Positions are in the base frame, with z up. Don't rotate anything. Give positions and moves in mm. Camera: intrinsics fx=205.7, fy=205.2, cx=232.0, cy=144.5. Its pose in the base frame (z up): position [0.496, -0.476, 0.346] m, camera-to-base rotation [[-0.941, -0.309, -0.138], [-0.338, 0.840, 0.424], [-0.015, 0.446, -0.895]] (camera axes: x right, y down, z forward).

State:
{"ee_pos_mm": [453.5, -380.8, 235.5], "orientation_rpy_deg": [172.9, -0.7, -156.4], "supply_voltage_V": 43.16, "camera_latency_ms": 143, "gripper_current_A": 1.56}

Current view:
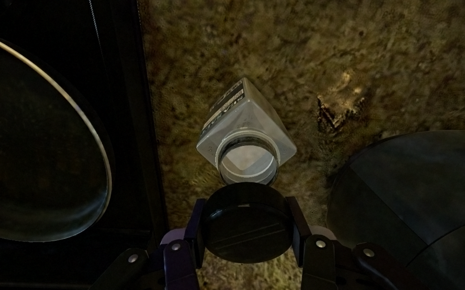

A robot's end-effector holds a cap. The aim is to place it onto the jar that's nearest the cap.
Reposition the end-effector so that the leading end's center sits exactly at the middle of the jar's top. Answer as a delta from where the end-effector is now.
[0.1, -9.5, -35.4]
